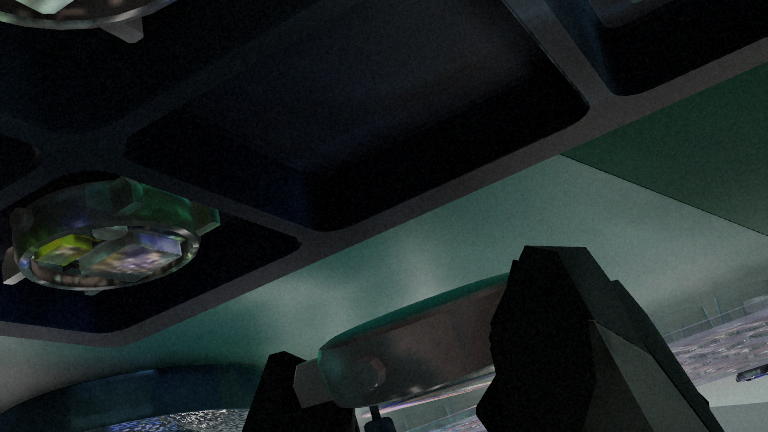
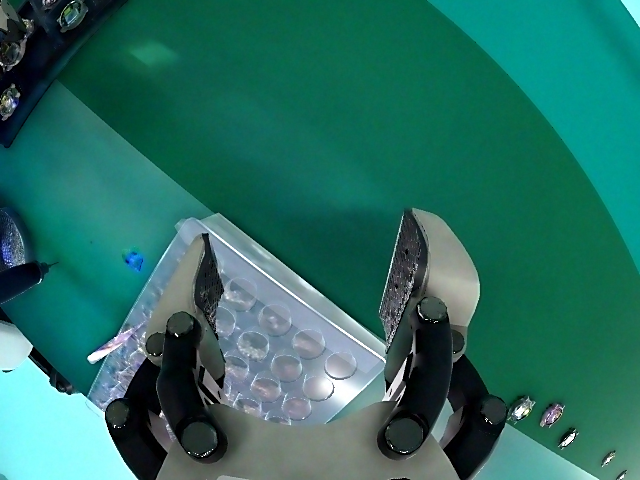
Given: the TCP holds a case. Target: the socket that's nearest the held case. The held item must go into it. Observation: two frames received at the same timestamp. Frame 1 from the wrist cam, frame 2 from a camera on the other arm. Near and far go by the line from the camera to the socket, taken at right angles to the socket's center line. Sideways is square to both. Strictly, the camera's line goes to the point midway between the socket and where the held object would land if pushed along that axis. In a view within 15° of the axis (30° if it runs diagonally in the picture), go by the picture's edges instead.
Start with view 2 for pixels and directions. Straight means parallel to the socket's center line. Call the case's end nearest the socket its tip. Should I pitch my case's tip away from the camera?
No.

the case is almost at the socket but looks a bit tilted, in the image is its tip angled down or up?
its tip is angled up.

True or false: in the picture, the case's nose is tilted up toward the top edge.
True

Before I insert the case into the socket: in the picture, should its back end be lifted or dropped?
Lifted
